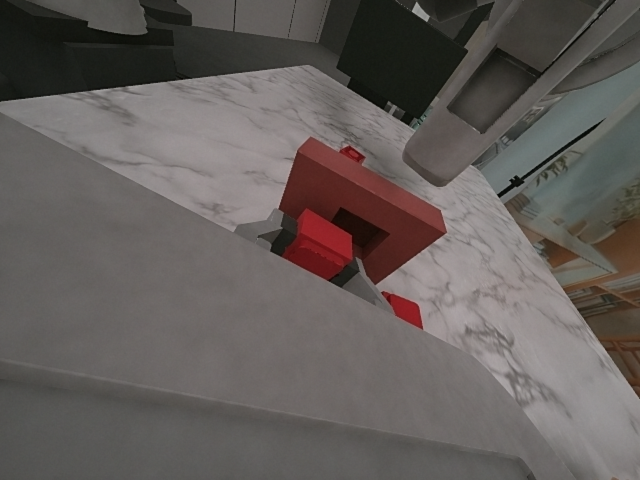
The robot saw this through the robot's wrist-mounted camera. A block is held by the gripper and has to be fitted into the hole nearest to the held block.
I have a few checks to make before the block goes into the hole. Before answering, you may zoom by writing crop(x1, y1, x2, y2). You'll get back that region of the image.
crop(190, 150, 400, 360)
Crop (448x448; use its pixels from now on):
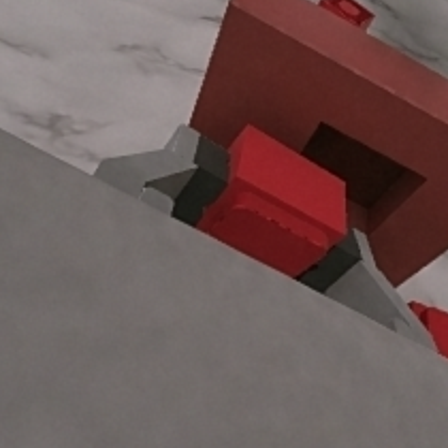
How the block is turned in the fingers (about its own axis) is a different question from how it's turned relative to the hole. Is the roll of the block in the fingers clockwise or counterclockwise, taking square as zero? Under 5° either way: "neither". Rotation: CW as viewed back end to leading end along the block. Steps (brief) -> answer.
Across its leading end, its midline runs from (218, 160) to (310, 211)
Square in the fingers, that would run from (219, 159) to (309, 212)
So it's rolled about 2° counterclockwise
Answer: neither
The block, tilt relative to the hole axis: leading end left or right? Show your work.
Leading end at (266, 187)
20 mm back along its center line: (257, 242)
If it were straight, that would be at (243, 239)
The difference has a component of 14.2 px right
At about 3.94 px/mm, that's 14.2 / 3.94 = 3.6 mm
Its back end leans asin(3.6 / 20) = 10° that way, so its leading end points left
Answer: Left
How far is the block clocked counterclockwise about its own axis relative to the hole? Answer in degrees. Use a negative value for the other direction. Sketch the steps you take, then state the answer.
Across its leading end, its midline runs from (218, 160) to (310, 211)
Matched to the hole, that would run from (213, 168) to (315, 205)
So it's rolled about 11° clockwise
Answer: -11
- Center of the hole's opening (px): (344, 187)
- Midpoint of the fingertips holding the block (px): (263, 196)
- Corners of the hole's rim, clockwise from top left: (321, 120), (428, 178), (363, 241), (273, 195)
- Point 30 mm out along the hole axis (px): (325, 270)
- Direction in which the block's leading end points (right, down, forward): [0.09, -0.71, 0.70]
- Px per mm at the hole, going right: 3.5
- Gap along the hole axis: 6.4 mm
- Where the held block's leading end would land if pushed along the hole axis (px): (272, 173)
